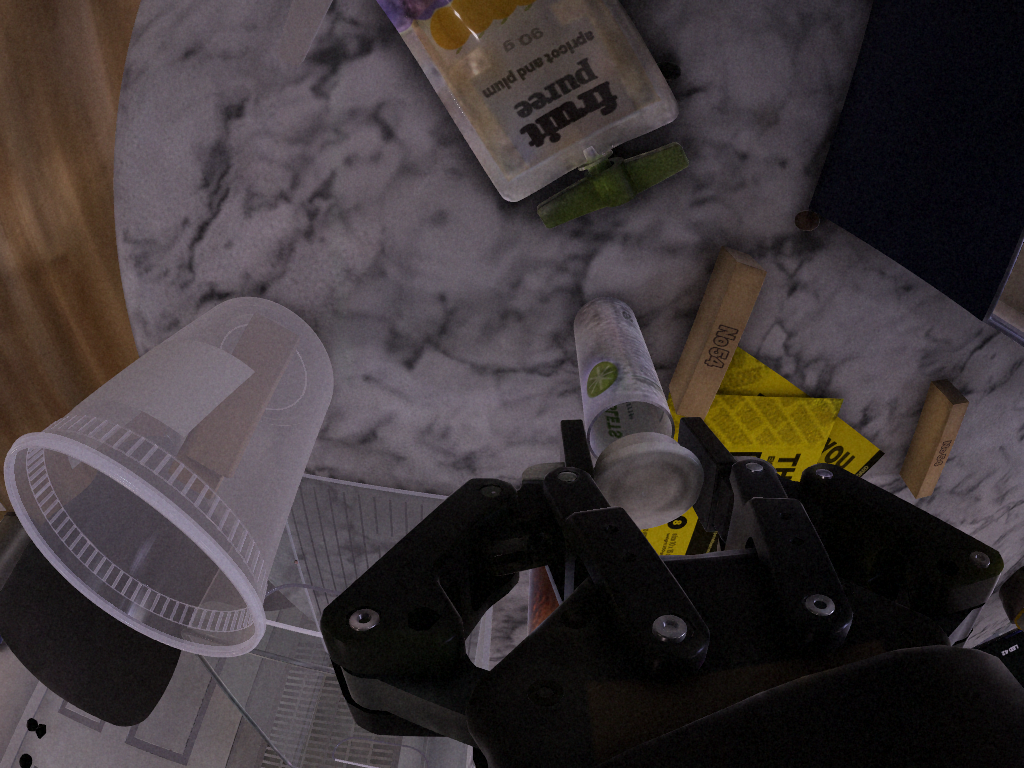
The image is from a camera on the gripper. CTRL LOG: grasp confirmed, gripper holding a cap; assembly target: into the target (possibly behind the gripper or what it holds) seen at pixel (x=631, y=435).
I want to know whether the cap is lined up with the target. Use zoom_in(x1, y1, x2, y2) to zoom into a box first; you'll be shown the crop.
zoom_in(570, 370, 750, 550)
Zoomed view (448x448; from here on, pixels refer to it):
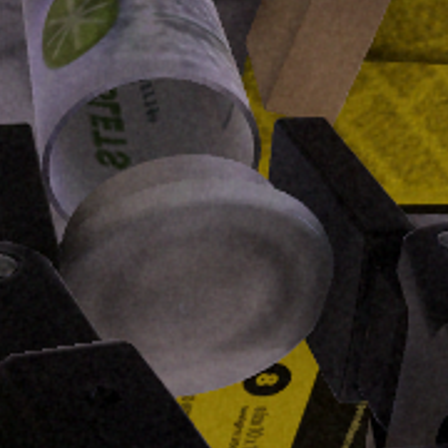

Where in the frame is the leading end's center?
[174, 239]

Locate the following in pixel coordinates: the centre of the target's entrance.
[152, 163]

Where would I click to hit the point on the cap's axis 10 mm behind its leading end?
[187, 301]

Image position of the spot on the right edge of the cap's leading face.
[283, 213]

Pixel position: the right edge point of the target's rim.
[253, 139]

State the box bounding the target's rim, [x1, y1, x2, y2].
[49, 77, 252, 241]

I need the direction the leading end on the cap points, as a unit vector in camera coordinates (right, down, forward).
[0.01, -0.59, 0.81]

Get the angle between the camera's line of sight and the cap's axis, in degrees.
47 deg

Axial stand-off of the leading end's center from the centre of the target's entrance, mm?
19 mm

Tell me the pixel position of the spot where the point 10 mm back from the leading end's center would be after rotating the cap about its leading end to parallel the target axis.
[186, 297]

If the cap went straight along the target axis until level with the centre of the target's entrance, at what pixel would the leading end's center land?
[152, 143]

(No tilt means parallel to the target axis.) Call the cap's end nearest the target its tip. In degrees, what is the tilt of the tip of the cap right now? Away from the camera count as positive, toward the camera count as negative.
-4°

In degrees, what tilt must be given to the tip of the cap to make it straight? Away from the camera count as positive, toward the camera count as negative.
+4°

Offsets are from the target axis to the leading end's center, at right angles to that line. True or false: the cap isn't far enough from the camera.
True

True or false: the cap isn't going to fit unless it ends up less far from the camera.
False

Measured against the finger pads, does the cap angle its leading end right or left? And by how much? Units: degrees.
0 deg
